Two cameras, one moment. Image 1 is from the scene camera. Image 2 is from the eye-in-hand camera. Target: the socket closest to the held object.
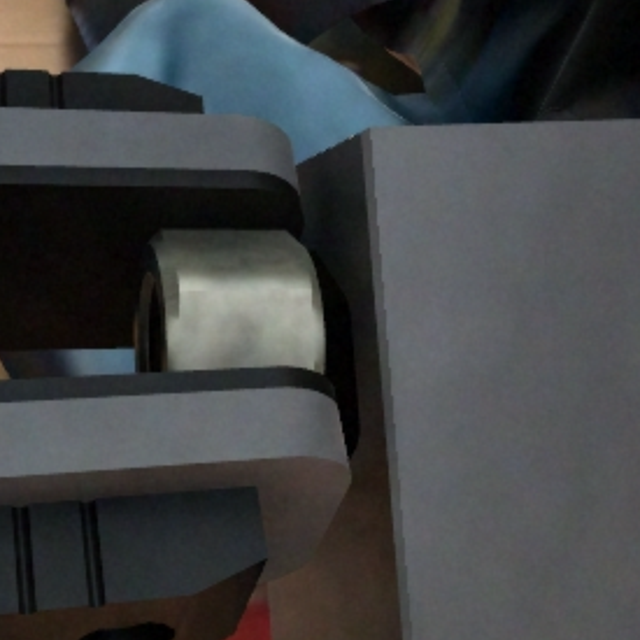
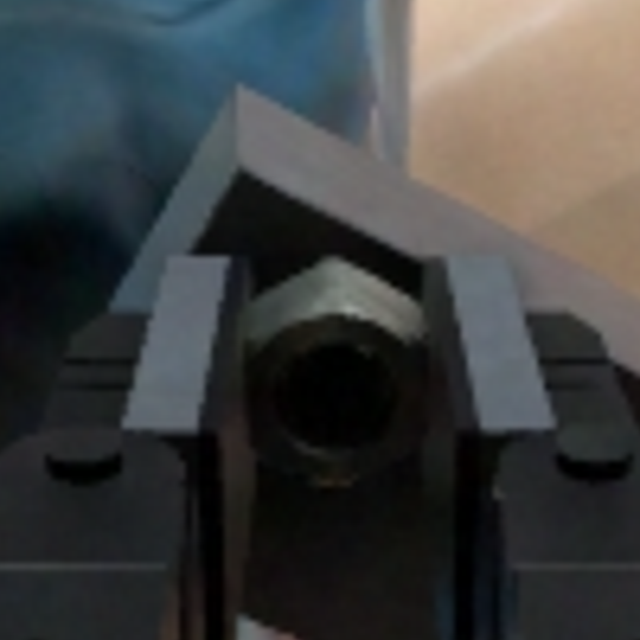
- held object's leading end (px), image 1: (297, 341)
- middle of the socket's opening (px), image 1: (321, 370)
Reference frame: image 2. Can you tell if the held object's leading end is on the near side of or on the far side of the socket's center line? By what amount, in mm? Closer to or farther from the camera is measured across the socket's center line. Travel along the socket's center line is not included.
near side, 5 mm
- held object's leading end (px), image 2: (333, 347)
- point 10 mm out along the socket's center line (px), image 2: (334, 441)
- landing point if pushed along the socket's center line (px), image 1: (337, 337)
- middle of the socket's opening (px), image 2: (327, 392)
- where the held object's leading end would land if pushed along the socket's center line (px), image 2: (331, 333)
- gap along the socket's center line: 3 mm
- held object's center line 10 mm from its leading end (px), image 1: (163, 344)
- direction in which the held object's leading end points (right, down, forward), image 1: [0.94, -0.02, 0.34]
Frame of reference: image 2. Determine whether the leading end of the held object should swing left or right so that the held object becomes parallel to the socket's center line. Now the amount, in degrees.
left, 3 degrees
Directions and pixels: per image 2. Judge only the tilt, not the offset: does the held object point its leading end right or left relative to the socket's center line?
right
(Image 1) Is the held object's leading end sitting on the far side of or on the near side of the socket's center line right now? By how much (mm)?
near side, 5 mm
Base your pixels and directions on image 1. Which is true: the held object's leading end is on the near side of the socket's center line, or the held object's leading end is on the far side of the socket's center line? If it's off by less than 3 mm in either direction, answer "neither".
near side
